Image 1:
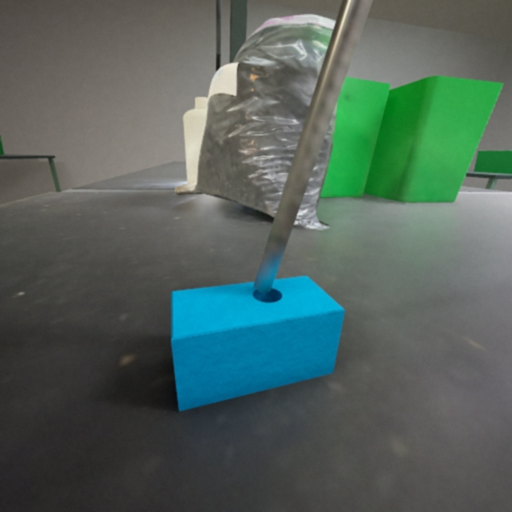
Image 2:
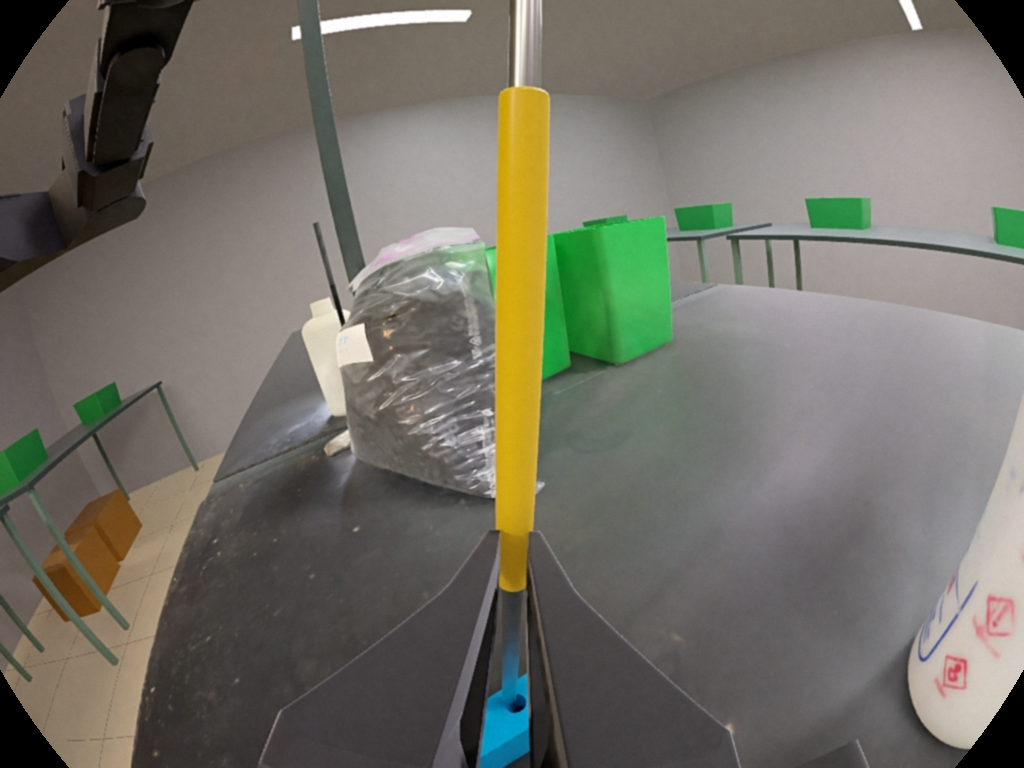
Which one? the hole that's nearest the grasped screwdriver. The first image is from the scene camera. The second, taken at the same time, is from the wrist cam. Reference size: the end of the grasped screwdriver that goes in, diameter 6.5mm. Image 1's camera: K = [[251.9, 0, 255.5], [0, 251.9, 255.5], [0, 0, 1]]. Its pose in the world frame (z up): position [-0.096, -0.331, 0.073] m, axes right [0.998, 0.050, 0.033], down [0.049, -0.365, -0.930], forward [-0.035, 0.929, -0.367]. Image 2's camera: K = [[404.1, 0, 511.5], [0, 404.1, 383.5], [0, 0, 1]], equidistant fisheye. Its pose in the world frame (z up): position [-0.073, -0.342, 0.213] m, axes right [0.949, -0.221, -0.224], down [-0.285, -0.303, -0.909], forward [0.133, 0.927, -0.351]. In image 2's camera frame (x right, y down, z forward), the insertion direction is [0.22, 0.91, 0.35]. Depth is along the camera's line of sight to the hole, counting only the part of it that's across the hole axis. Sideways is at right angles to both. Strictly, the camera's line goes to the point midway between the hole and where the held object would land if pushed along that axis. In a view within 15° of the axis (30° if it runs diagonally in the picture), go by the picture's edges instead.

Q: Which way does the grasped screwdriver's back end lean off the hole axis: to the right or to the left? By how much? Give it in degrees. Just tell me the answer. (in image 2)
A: Right, 12.0 deg
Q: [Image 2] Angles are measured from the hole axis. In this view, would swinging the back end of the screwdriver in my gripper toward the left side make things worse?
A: No
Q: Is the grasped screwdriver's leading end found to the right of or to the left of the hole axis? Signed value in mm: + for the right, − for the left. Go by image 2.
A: -1
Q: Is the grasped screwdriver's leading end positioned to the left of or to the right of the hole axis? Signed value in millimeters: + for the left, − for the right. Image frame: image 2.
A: 1
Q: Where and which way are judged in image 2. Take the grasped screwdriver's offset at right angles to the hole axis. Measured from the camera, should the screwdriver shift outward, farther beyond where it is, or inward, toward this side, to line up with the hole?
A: Inward
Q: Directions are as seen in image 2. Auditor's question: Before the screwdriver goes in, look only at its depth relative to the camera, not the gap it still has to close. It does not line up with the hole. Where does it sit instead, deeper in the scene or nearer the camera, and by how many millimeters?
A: Deeper in the scene, 3 mm
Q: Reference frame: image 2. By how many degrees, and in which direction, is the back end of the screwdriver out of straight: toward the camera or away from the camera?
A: 7.3°, toward the camera
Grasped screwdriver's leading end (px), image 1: [261, 288]
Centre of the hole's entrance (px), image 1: [267, 294]
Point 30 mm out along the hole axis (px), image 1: [272, 211]
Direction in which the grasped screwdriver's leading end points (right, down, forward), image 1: [-0.26, 0.86, 0.43]
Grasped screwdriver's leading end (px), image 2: [509, 698]
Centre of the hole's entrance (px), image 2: [515, 703]
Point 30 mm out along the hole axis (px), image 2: [499, 677]
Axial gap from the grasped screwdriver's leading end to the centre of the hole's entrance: 1 mm
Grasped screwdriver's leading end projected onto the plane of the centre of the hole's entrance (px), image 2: [509, 699]
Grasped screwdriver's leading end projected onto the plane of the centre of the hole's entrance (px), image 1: [261, 290]
